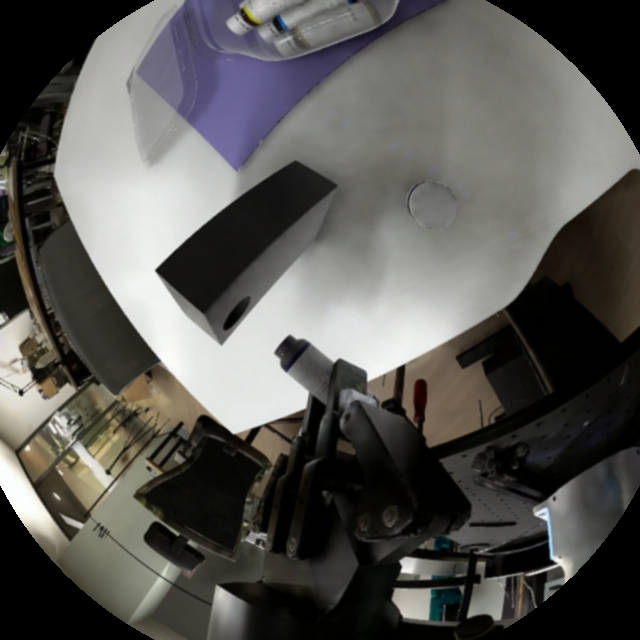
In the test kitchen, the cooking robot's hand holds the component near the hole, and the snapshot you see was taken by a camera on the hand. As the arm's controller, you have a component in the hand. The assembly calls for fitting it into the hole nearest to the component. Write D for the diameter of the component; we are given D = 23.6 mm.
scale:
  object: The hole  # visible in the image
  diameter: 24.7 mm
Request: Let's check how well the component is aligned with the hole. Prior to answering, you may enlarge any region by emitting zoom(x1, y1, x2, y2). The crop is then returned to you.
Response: zoom(190, 250, 350, 410)
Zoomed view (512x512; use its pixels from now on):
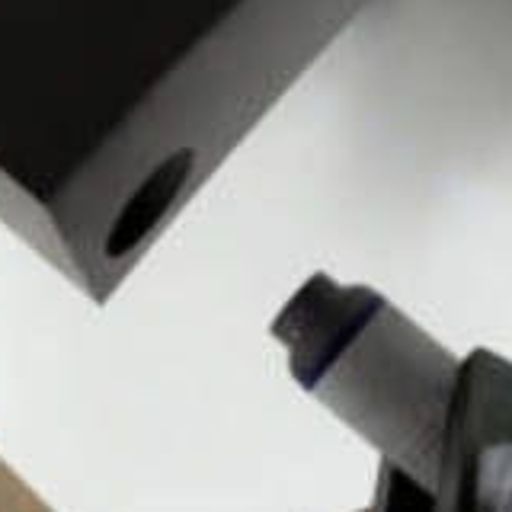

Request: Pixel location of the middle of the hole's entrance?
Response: (150, 203)

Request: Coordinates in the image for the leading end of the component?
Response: (295, 301)

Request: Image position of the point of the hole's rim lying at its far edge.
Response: (163, 213)

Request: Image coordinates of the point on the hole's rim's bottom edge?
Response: (109, 258)

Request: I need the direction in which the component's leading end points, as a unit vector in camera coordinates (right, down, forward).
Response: [-0.77, -0.64, 0.07]

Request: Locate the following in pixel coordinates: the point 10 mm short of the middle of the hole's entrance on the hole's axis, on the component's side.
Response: (193, 236)

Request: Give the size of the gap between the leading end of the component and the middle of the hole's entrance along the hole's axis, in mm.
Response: 30.8 mm

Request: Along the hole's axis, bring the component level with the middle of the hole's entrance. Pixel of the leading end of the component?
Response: (171, 205)

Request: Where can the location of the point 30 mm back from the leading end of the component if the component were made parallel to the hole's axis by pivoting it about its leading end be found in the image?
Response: (419, 392)

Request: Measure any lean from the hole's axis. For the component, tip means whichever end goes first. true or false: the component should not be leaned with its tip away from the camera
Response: true

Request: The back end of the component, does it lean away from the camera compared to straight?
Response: No

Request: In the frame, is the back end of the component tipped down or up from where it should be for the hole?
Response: down

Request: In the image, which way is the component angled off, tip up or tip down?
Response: Tip up

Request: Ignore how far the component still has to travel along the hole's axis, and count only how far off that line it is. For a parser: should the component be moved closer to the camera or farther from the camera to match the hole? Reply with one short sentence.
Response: It should be moved closer to the camera.

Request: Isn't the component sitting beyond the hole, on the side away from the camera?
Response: Yes
